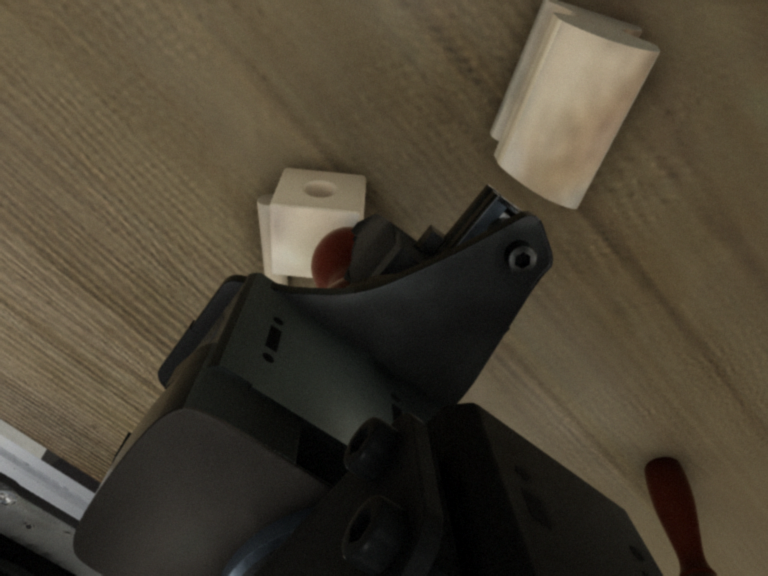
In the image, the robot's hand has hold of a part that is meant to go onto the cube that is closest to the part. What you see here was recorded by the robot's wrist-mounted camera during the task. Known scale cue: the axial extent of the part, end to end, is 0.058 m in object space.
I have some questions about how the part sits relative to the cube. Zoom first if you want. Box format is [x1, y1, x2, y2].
[210, 110, 490, 390]
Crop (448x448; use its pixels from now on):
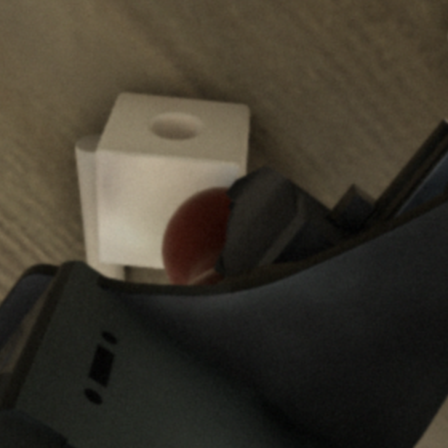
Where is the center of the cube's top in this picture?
(164, 217)
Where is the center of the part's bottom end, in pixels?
(221, 237)
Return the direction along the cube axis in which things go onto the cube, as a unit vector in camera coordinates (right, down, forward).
[0.07, -0.59, 0.80]
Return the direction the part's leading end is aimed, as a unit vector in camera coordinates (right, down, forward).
[-0.13, -0.41, 0.90]
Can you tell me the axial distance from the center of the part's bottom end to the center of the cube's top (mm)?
10.1
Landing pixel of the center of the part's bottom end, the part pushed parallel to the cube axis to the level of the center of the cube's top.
(226, 211)
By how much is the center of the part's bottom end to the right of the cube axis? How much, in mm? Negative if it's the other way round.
12.3
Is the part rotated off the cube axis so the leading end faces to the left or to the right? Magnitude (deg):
8° left
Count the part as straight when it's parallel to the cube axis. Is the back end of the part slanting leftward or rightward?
It slants rightward.
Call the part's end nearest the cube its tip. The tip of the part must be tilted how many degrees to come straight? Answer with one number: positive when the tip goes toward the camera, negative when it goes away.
+15°
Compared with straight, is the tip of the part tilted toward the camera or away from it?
The tip is tilted 15° away from the camera.
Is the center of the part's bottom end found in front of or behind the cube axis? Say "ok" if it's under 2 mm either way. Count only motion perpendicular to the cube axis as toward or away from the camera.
in front
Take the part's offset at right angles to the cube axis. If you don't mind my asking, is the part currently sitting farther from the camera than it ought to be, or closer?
closer
